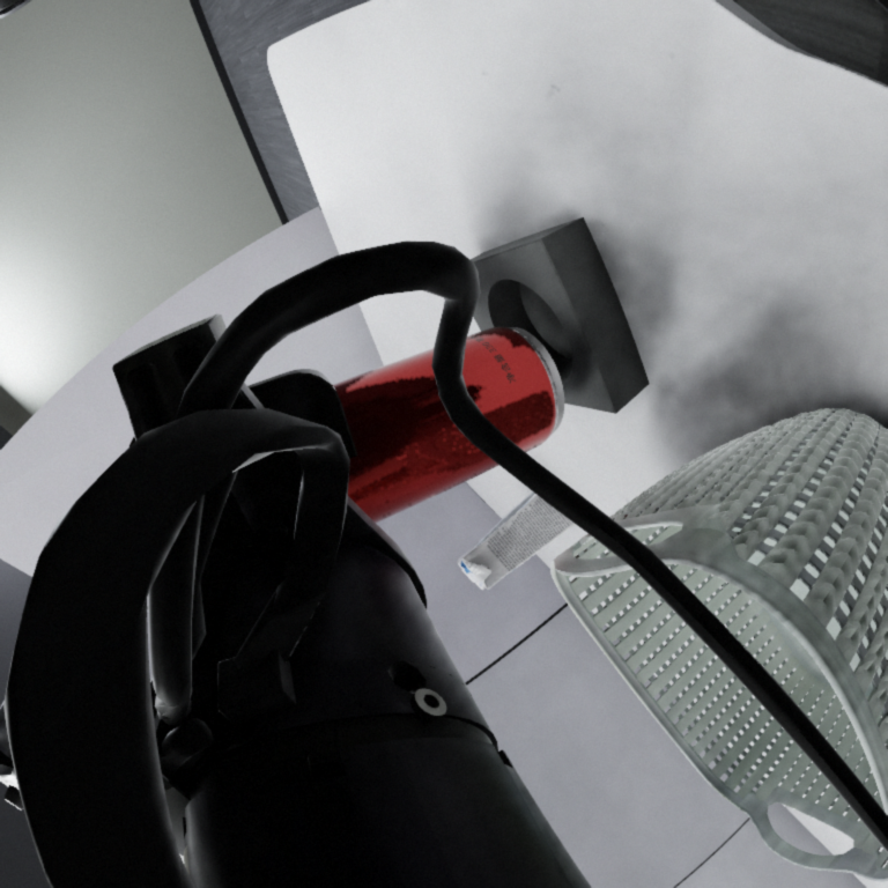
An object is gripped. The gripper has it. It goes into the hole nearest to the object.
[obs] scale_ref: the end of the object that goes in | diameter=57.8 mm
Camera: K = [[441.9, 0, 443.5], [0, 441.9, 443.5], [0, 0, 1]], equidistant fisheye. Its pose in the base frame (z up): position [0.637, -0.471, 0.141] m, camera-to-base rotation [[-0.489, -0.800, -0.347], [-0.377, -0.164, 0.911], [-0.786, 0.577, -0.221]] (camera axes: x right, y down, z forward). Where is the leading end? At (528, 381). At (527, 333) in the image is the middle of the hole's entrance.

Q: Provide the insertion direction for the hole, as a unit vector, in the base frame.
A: [0.00, 0.00, -1.00]
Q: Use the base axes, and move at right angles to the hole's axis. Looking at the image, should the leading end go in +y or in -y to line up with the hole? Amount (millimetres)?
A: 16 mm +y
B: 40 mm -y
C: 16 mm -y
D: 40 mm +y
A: A
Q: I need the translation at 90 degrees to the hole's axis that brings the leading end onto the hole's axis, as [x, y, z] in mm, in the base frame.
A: [14.9, 16.4, 0.0]
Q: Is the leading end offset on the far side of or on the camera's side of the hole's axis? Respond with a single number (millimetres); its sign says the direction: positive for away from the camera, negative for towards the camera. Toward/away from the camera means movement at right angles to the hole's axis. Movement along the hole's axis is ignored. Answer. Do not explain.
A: -11
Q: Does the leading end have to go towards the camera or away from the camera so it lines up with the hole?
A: away
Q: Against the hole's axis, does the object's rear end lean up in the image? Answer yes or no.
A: yes
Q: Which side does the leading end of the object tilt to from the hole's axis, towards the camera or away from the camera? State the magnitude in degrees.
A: 5° away
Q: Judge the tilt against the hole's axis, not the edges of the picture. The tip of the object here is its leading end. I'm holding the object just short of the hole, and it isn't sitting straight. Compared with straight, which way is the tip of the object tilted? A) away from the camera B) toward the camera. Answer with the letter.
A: A
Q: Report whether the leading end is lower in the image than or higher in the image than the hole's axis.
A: lower
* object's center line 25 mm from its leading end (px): (483, 399)
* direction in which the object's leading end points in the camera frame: [0.87, -0.38, 0.31]
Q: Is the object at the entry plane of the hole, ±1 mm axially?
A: no
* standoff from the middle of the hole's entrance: 21 mm
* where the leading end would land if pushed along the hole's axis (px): (559, 358)
